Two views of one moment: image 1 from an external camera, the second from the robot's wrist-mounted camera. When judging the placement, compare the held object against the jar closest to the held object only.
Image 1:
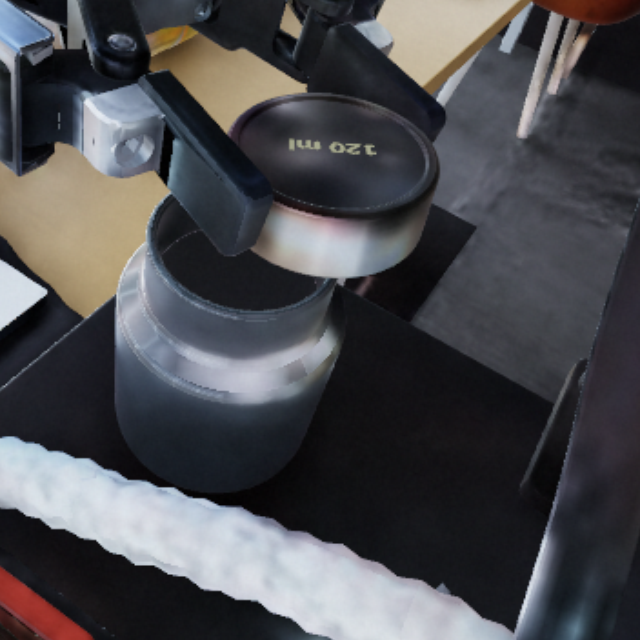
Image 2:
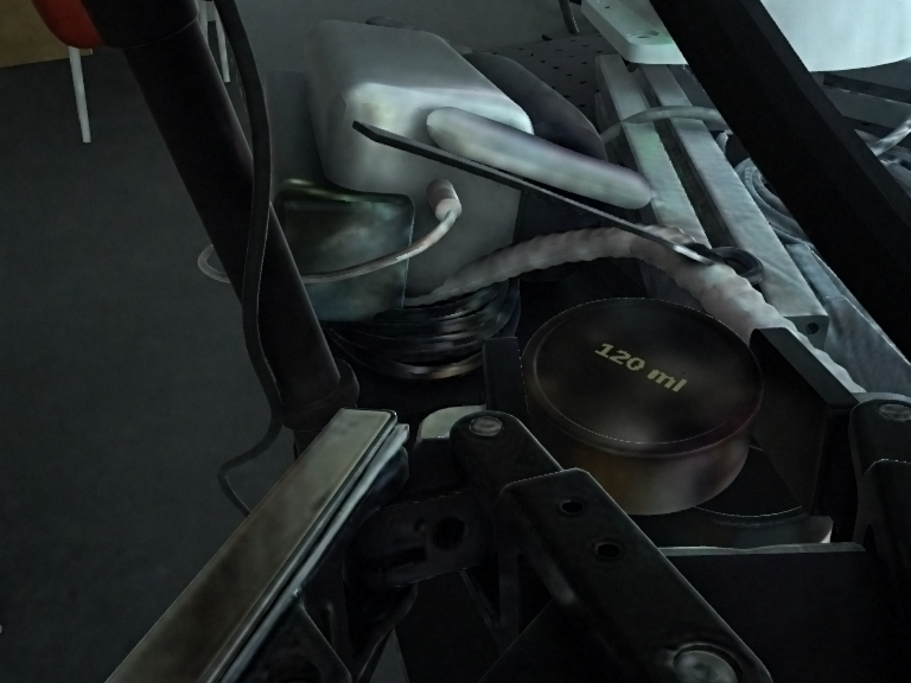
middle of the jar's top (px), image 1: (246, 236)
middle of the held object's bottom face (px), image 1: (322, 206)
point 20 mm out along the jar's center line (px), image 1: (260, 164)
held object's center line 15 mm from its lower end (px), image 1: (331, 152)
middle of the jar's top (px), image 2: (730, 441)
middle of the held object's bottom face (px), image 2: (631, 425)
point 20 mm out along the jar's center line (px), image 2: (741, 362)
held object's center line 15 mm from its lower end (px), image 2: (639, 371)
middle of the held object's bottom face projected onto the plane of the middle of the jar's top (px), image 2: (631, 436)
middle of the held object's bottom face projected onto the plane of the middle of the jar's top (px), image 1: (319, 215)

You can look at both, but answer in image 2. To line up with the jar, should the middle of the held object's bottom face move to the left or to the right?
right

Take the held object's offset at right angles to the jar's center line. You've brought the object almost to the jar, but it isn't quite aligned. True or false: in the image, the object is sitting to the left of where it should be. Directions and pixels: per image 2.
True

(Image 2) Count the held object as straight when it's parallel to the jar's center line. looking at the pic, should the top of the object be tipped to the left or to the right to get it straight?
left

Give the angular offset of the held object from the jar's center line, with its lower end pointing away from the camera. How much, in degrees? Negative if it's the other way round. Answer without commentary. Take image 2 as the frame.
4

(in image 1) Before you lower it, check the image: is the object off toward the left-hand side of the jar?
No

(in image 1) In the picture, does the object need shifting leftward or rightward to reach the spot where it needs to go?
It needs shifting leftward.

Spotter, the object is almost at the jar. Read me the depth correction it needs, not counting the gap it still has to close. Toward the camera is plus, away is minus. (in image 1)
+13 mm
